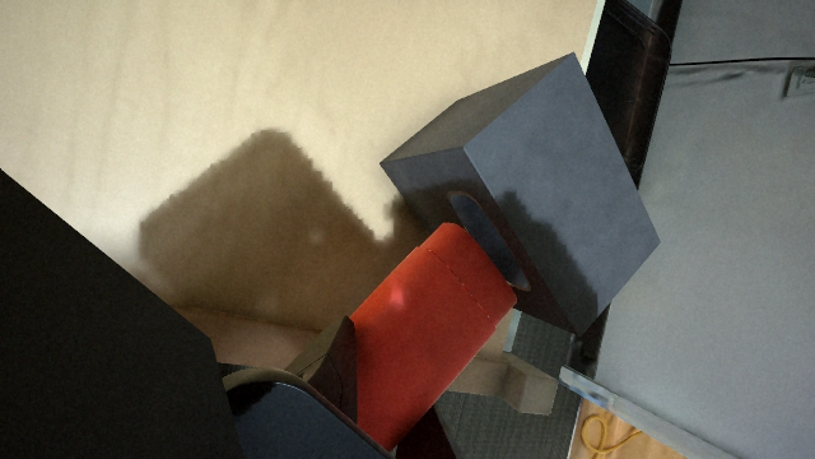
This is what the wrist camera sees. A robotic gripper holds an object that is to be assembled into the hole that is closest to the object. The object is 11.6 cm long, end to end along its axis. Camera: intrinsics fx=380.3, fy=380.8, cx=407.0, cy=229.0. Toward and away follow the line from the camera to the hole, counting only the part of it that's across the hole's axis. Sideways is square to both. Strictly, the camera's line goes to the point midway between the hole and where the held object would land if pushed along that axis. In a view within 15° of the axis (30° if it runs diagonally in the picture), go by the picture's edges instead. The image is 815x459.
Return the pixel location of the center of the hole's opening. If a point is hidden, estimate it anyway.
[488, 242]

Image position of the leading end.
[480, 262]

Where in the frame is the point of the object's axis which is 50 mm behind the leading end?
[385, 368]

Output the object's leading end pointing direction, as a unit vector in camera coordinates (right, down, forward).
[0.69, -0.68, 0.26]

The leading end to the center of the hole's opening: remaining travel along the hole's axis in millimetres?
5.4 mm

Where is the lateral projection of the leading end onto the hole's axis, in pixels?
[478, 252]

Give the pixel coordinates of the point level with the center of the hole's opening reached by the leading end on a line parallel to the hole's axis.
[490, 252]

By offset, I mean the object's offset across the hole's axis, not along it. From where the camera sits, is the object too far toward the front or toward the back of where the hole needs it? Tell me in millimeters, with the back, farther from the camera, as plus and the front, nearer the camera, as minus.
+5.9 mm

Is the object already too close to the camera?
No

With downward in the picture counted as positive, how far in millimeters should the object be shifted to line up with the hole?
-3.1 mm

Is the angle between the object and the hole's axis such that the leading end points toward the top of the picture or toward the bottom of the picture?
up

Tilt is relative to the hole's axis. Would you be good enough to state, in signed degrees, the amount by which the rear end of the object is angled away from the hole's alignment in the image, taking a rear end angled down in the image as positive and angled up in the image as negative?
+3°

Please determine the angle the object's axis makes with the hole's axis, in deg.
3 degrees
